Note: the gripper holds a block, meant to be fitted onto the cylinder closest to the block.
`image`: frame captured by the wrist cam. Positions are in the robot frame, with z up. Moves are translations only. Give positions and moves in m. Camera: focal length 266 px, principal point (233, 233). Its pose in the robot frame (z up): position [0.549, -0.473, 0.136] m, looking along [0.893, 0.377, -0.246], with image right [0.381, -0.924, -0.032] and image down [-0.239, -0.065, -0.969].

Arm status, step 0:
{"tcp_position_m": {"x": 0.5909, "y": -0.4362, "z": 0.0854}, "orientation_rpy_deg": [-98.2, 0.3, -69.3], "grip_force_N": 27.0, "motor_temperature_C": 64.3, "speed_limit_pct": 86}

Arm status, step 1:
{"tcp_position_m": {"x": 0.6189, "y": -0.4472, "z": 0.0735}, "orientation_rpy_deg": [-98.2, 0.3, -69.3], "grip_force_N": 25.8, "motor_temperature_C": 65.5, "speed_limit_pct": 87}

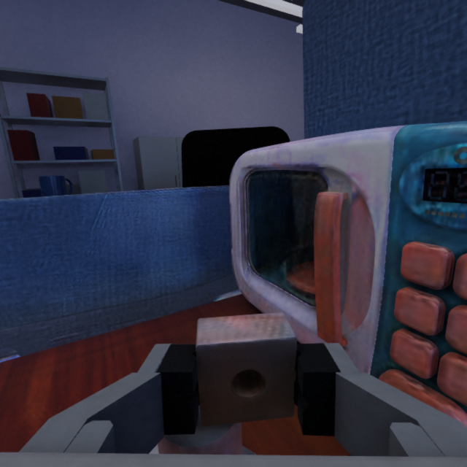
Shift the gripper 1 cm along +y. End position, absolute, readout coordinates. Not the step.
{"x": 0.6189, "y": -0.4372, "z": 0.0735}
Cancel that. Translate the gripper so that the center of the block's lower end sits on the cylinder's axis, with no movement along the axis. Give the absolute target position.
{"x": 0.6135, "y": -0.4320, "z": 0.0735}
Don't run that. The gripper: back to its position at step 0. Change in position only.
{"x": -0.0280, "y": 0.0110, "z": 0.0119}
